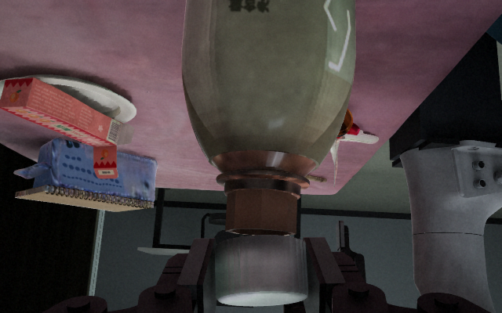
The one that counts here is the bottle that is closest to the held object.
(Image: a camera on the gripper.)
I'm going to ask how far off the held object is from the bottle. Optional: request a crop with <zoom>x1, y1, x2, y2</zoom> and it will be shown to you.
<zoom>170, 163, 320, 313</zoom>
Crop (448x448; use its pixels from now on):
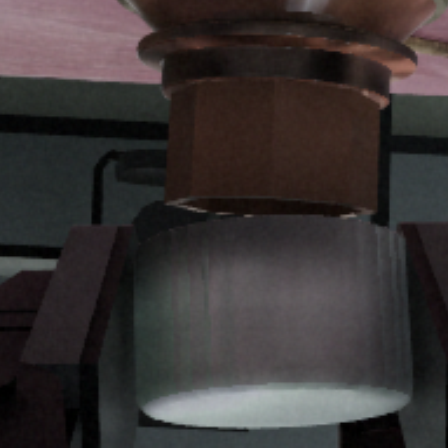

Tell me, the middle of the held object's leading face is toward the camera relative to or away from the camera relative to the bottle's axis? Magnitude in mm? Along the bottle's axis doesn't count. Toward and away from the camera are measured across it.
Can't tell exactly from this view: somewhere between 15.0 mm toward and 3.0 mm toward. I'd look again from closer, or from another side.

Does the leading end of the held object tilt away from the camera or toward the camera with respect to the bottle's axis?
away

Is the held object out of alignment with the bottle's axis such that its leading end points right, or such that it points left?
left

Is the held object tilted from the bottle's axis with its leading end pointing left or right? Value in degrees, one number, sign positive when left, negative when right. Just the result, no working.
5

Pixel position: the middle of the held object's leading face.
(270, 250)

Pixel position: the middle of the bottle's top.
(270, 208)

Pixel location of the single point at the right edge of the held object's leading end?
(406, 246)

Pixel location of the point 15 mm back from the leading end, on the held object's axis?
(275, 396)

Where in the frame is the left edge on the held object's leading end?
(133, 255)

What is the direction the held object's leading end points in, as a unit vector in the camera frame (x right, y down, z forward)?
[-0.03, -0.91, 0.42]

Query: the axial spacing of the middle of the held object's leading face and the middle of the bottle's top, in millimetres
5.1 mm

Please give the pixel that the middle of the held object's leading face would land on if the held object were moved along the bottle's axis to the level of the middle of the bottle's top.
(272, 202)

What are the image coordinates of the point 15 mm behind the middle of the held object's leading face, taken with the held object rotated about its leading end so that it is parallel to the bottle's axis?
(263, 398)
